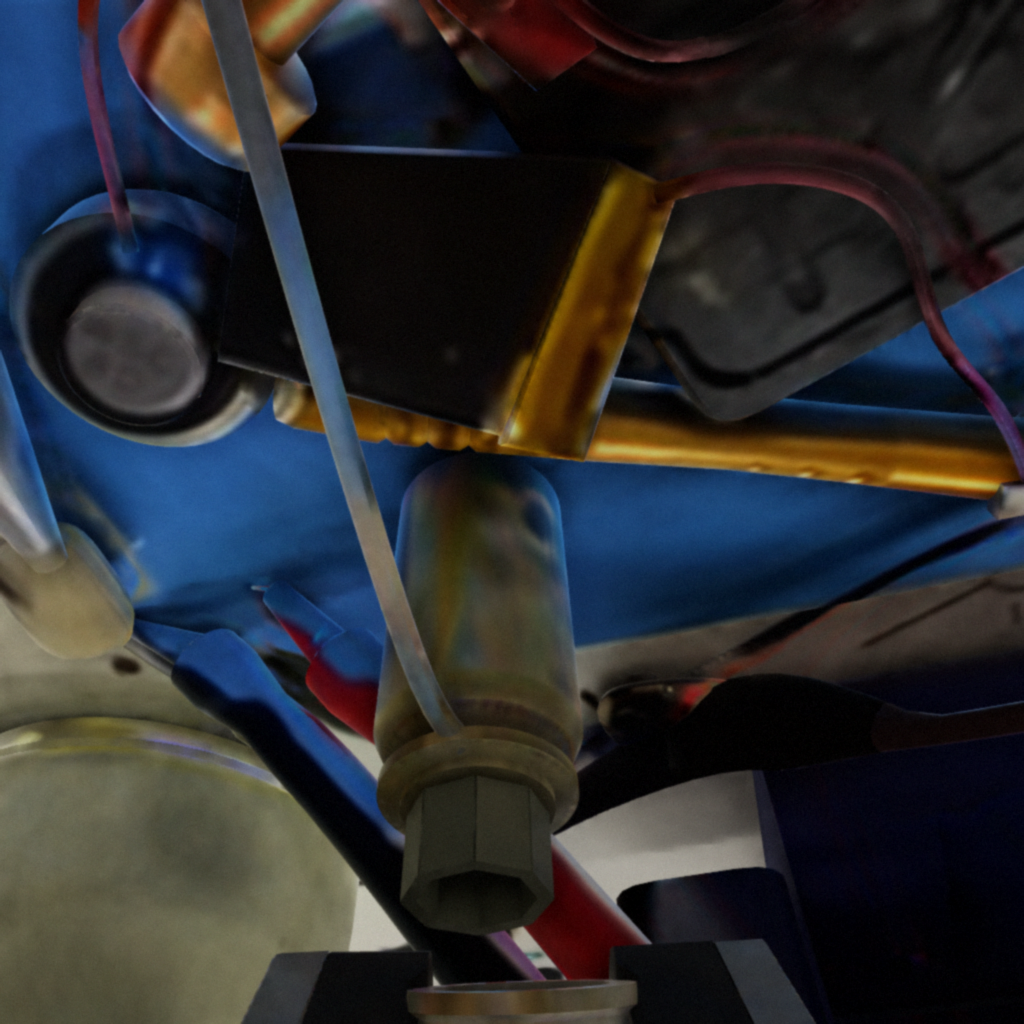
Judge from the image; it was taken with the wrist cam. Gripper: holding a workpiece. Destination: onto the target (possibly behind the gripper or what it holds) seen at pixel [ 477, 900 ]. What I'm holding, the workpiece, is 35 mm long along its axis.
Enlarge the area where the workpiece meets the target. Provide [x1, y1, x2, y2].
[290, 644, 670, 1024]
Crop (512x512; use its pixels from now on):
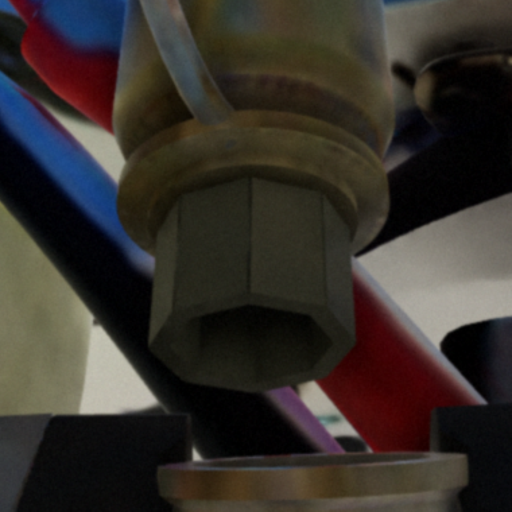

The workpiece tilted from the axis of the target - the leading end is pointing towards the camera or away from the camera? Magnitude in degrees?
24° towards

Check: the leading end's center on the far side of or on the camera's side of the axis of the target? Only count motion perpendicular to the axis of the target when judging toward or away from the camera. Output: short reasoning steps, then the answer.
Leading end at [312, 460], target at [252, 345]
Gap along the axis ≈ 6.2 mm
Pushed straight on, it lands at [309, 362]
Its miss has a component of 18.3 px away from the camera
Scale that way ≈ 7.11 px/mm
Offset = 18.3 / 7.11 = 2.6 mm
Final answer: far side

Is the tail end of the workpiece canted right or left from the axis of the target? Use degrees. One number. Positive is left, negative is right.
-1
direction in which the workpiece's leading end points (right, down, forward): [-0.03, -0.89, 0.45]
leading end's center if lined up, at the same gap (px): [251, 444]
